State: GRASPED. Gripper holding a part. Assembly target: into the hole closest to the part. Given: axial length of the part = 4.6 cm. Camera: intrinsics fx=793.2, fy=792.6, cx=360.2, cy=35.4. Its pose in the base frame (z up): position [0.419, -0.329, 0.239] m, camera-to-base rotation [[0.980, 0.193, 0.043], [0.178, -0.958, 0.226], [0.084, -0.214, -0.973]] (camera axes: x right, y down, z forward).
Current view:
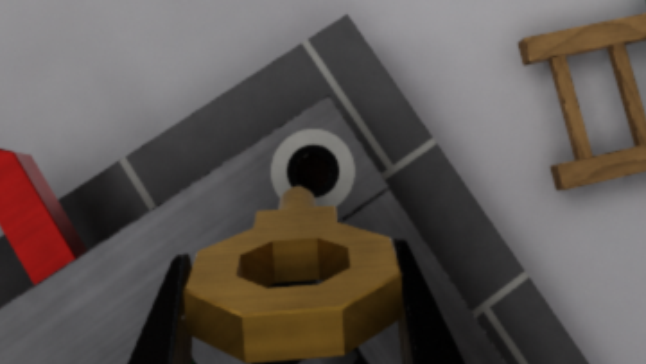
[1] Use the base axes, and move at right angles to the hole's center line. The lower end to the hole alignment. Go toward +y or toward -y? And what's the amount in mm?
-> +y, 5 mm

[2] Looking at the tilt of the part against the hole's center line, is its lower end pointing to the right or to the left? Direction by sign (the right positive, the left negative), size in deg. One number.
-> 1

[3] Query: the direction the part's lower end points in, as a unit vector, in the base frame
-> [-0.05, 0.35, -0.94]

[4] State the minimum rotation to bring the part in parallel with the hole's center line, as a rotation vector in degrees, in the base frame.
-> [-20, -3, 0]

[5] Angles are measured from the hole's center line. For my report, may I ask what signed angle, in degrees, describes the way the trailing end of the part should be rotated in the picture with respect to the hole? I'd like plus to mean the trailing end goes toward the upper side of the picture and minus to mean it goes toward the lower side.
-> +20°

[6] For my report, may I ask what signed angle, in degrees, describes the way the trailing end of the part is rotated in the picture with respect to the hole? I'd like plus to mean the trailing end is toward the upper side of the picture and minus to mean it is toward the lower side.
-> -20°

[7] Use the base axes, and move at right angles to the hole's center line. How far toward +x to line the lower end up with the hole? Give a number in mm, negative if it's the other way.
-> 2

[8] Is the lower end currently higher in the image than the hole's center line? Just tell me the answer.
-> No

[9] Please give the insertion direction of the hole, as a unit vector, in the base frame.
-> [0.00, 0.00, -1.00]

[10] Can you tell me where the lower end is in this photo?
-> [298, 196]

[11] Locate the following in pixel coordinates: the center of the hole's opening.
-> [313, 171]

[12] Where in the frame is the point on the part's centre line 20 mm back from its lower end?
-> [296, 244]

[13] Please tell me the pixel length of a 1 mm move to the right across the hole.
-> 5.6

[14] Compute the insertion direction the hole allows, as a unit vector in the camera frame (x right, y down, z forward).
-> [-0.08, 0.21, 0.97]

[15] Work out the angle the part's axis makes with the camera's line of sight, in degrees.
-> 20°

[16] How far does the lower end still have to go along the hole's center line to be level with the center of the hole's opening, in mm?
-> Unclear from nearly end-on: probably 1 to 16 mm. A side view would settle it.

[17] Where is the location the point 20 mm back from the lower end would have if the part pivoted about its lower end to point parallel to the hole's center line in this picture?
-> [299, 193]

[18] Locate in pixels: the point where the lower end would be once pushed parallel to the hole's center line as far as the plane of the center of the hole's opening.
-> [297, 197]
